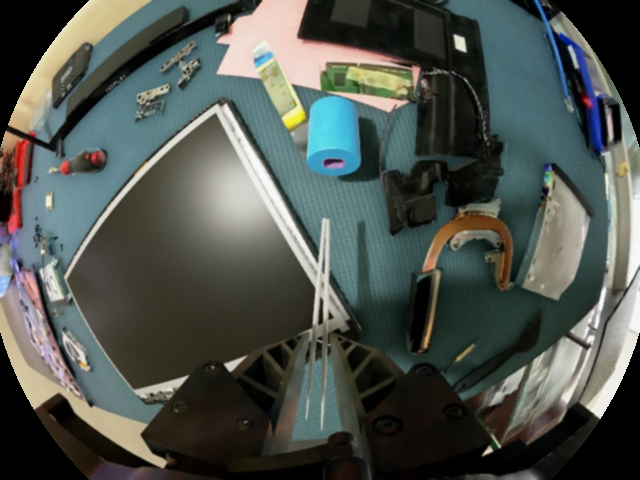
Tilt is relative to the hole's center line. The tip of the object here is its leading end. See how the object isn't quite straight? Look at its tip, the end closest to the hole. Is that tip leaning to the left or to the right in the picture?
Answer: Right
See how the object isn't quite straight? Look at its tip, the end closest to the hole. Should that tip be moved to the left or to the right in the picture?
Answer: Left
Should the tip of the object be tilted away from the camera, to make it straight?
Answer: Yes
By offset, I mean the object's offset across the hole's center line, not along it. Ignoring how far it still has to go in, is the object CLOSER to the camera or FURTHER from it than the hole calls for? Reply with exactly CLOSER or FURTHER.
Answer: FURTHER
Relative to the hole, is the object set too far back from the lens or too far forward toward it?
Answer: Too far back from the lens, 3.3 mm.
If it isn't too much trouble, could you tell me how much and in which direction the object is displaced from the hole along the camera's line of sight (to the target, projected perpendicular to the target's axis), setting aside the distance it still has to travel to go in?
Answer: 3.3 mm away from the camera
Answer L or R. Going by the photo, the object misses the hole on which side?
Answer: L
